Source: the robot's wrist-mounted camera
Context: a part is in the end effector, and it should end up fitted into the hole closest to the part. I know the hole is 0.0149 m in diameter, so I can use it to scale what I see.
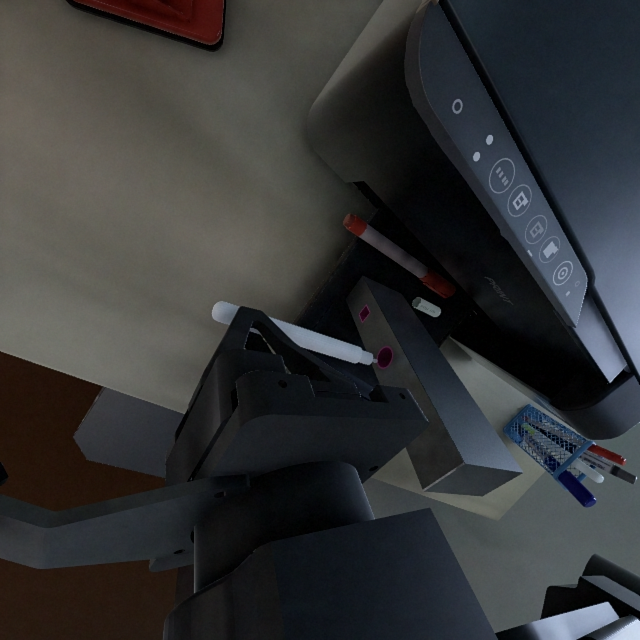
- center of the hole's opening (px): [384, 357]
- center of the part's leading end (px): [377, 361]
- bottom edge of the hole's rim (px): [381, 367]
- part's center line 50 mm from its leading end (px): [317, 342]
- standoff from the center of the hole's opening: 3.8 mm
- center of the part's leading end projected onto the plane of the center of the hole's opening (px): [381, 362]

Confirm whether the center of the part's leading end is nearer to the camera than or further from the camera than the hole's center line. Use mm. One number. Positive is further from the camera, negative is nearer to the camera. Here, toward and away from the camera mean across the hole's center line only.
2.0

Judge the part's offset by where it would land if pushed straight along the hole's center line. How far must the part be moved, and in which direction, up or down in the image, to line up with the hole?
4.5 mm up

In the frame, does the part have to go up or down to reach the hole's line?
It has to go up in the frame.
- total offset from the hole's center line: 4.9 mm
